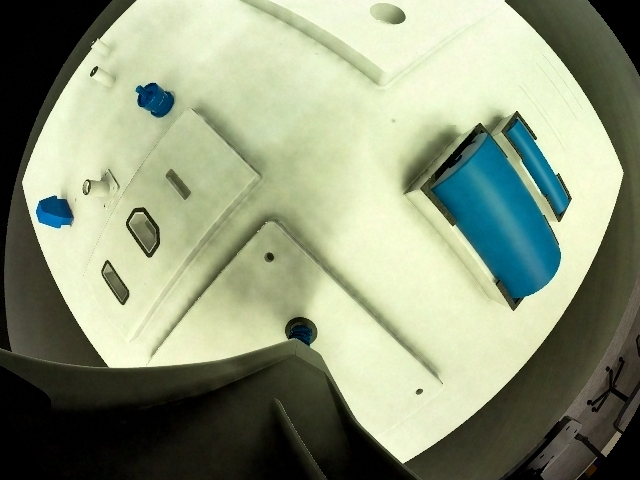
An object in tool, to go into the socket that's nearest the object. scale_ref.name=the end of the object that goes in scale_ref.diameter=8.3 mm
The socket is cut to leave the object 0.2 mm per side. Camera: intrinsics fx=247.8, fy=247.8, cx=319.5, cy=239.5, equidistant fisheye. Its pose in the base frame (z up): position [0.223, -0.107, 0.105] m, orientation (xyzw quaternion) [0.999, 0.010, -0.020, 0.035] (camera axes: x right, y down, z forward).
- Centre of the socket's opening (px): [301, 332]
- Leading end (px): [301, 333]
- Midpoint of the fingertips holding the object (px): [287, 360]
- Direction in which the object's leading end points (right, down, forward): [0.04, -0.13, 0.99]
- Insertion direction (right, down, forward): [0.04, -0.07, 1.00]
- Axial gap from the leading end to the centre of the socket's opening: 0.0013 m
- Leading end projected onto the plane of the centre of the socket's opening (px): [301, 332]

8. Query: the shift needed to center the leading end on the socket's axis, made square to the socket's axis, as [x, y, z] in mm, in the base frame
[-0.1, 0.0, 0.0]

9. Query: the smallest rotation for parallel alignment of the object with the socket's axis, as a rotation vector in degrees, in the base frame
[-4, 0, 0]

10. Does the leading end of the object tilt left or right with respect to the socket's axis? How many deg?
Left, 1 deg

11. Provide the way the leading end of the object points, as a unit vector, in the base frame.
[-0.01, 0.06, -1.00]
